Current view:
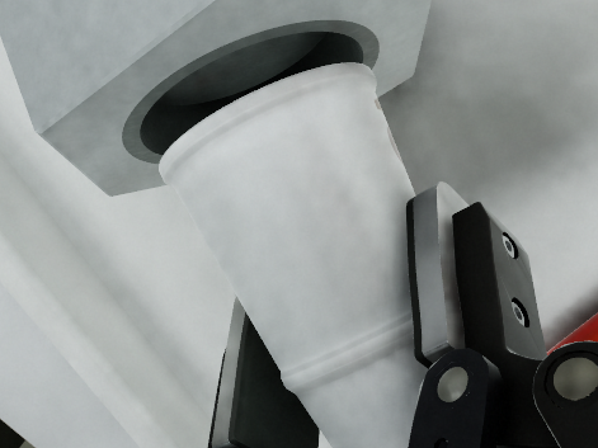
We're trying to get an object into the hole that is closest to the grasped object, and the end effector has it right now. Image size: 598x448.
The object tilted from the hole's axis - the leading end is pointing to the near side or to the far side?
Near side
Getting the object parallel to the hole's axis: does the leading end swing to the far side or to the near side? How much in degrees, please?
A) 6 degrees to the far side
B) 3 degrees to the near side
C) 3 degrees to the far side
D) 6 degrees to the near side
A
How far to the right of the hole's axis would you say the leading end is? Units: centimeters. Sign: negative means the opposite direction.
0.0
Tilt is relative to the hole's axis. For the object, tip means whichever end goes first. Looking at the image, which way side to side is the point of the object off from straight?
Left
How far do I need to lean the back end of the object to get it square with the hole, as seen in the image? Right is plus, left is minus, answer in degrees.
-3°
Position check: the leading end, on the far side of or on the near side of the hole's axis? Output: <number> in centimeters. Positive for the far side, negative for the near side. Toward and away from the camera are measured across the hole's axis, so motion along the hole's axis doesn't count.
+0.1
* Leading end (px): [266, 122]
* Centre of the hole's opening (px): [254, 100]
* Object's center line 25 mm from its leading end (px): [321, 236]
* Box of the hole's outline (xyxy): [139, 31, 363, 157]
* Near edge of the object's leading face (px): [253, 90]
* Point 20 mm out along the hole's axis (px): [293, 191]
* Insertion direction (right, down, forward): [-0.39, -0.90, 0.19]
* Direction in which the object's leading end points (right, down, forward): [-0.43, -0.90, 0.09]
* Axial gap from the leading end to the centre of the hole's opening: 0.5 cm
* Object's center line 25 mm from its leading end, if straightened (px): [315, 237]
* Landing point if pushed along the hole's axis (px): [257, 101]
